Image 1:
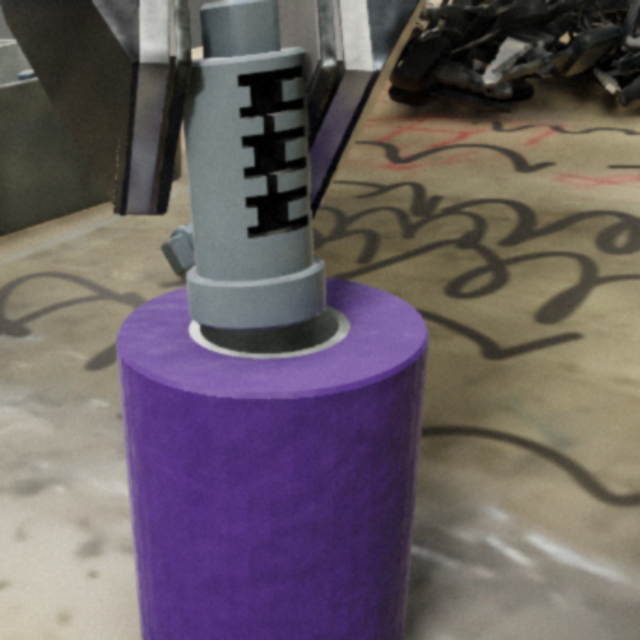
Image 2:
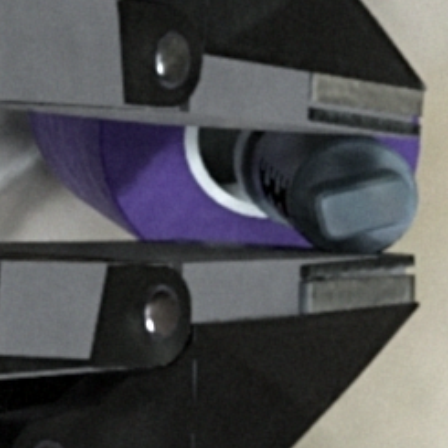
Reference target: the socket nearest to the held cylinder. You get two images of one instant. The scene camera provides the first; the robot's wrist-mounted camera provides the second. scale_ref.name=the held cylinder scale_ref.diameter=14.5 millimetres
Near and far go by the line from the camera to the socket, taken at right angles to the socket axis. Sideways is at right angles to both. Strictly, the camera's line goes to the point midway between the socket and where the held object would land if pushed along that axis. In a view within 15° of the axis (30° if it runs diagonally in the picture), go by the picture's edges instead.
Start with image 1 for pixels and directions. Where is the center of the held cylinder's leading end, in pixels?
[257, 311]
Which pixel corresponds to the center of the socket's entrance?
[268, 325]
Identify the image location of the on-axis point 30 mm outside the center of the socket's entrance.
[267, 39]
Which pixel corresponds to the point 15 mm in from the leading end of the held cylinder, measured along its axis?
[248, 169]
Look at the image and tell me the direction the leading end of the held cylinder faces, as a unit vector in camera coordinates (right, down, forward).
[0.12, 0.92, 0.38]
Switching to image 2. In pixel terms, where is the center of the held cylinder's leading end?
[304, 159]
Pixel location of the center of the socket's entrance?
[271, 139]
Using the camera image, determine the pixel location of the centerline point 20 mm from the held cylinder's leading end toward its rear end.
[342, 189]
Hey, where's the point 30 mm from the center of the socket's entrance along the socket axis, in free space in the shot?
[360, 174]
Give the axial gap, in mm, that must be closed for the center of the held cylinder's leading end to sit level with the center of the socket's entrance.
3 mm
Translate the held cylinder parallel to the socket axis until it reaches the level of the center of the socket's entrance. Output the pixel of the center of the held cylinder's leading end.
[296, 156]
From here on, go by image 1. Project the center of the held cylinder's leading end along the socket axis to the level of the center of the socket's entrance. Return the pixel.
[257, 336]
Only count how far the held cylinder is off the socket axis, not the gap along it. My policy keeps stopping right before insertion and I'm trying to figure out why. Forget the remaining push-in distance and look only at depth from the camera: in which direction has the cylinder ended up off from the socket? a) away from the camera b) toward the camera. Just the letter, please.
b
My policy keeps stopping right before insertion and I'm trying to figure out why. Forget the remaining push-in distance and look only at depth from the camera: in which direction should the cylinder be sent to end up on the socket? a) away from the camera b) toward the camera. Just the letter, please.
a
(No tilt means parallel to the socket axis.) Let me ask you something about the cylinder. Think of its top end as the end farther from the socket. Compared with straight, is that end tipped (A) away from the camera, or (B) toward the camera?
A
